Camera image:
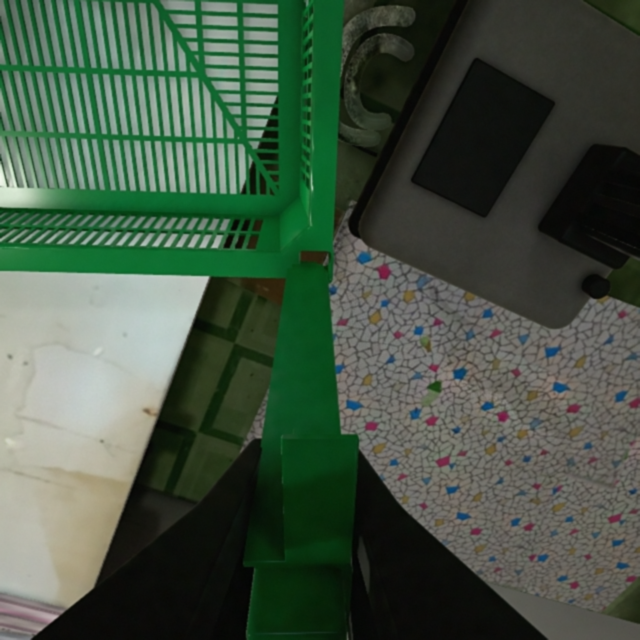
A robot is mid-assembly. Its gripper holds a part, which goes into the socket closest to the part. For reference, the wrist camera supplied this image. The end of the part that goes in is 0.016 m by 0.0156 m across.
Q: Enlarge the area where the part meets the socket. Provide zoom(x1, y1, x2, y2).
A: zoom(240, 210, 360, 330)
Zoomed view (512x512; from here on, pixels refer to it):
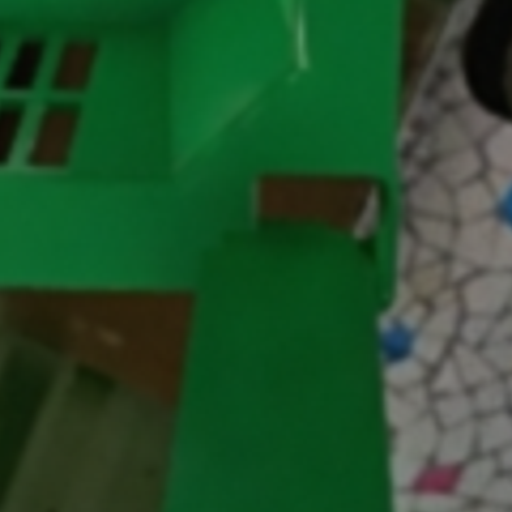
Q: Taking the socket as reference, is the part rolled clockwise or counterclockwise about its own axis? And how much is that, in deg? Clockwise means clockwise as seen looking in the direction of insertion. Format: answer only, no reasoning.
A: 1° counterclockwise
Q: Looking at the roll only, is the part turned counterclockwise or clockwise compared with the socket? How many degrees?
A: 1° counterclockwise
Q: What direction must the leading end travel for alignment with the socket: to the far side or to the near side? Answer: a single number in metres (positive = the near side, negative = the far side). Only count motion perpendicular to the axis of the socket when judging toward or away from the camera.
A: 0.0045
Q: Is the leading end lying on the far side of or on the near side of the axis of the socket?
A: Far side
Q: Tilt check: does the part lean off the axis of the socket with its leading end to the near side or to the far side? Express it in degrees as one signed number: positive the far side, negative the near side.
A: -1
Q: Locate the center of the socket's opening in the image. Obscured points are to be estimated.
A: (319, 240)
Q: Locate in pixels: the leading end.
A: (290, 292)
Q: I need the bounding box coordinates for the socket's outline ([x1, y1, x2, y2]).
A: [250, 172, 389, 305]
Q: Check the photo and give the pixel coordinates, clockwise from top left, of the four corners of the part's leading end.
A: (222, 229), (357, 230), (355, 354), (224, 353)
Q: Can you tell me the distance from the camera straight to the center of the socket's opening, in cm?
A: 23.1 cm
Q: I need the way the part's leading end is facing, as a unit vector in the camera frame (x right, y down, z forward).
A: [-0.01, -0.44, 0.90]
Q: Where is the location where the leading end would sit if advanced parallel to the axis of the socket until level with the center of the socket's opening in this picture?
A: (290, 275)
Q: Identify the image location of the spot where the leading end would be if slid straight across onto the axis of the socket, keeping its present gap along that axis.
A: (319, 256)
